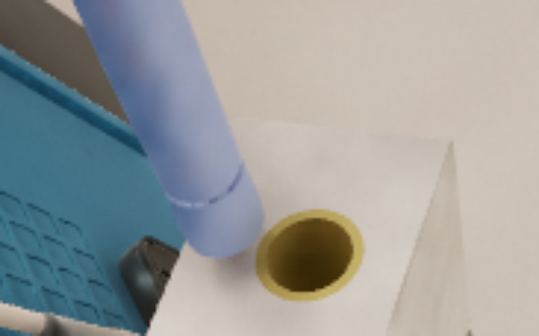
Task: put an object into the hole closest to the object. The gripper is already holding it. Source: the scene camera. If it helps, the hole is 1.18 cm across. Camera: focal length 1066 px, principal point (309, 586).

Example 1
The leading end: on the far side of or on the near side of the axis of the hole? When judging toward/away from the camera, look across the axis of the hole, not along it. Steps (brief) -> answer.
Leading end at (227, 229), hole at (309, 254)
Gap along the axis ≈ 4.4 mm
Pushed straight in, it lands at (235, 251)
Its miss has a component of 29.2 px to the far side
Scale that way ≈ 5.98 px/mm
Offset = 29.2 / 5.98 = 4.9 mm
=> Far side
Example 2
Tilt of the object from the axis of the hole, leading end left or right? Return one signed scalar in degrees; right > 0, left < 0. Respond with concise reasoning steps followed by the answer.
Leading end at (227, 229)
30 mm back along its center line: (145, 42)
If it were straight, that would be at (152, 42)
The difference has a component of 6.5 px left
At about 9.5 px/mm, that's 6.5 / 9.5 = 0.7 mm
Its rear end leans asin(0.7 / 30) = 1° that way, so its leading end points right
=> +1
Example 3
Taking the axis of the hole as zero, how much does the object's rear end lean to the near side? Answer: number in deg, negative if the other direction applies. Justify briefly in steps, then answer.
If it were straight, the object would be seen about 42° from end-on
It's seen about 43° from end-on
Its rear end leans 43 - 42 = 1° to the far side, so its leading end points to the near side
=> -1
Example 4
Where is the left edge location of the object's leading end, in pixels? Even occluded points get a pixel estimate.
(189, 245)
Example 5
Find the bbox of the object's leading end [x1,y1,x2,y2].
[188, 196, 266, 264]
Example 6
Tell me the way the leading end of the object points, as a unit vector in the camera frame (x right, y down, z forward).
[0.22, 0.35, 0.91]
